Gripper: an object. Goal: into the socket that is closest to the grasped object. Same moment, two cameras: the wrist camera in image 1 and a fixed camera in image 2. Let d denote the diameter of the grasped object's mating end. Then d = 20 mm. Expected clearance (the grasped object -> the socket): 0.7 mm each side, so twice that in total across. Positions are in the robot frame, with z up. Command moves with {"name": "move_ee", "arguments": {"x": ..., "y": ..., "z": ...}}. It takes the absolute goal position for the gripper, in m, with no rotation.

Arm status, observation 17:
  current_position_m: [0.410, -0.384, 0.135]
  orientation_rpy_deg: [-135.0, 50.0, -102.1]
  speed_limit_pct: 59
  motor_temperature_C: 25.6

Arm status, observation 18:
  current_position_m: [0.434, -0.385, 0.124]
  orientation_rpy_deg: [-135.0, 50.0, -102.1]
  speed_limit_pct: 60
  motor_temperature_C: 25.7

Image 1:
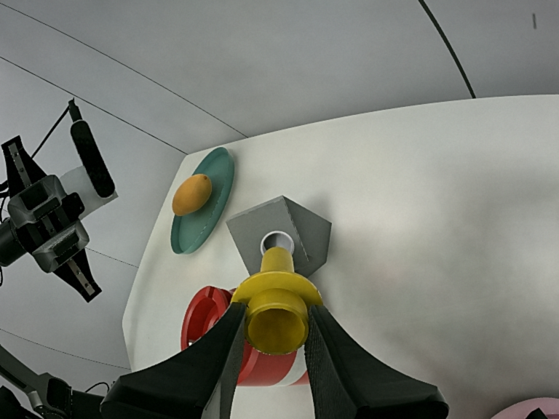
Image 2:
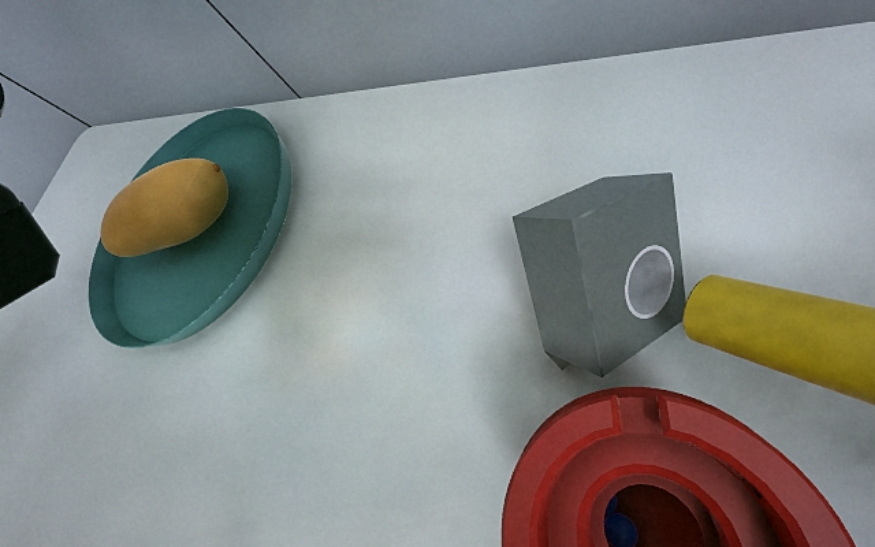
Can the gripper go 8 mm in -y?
{"name": "move_ee", "arguments": {"x": 0.434, "y": -0.393, "z": 0.124}}
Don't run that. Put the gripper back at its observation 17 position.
{"name": "move_ee", "arguments": {"x": 0.410, "y": -0.384, "z": 0.135}}
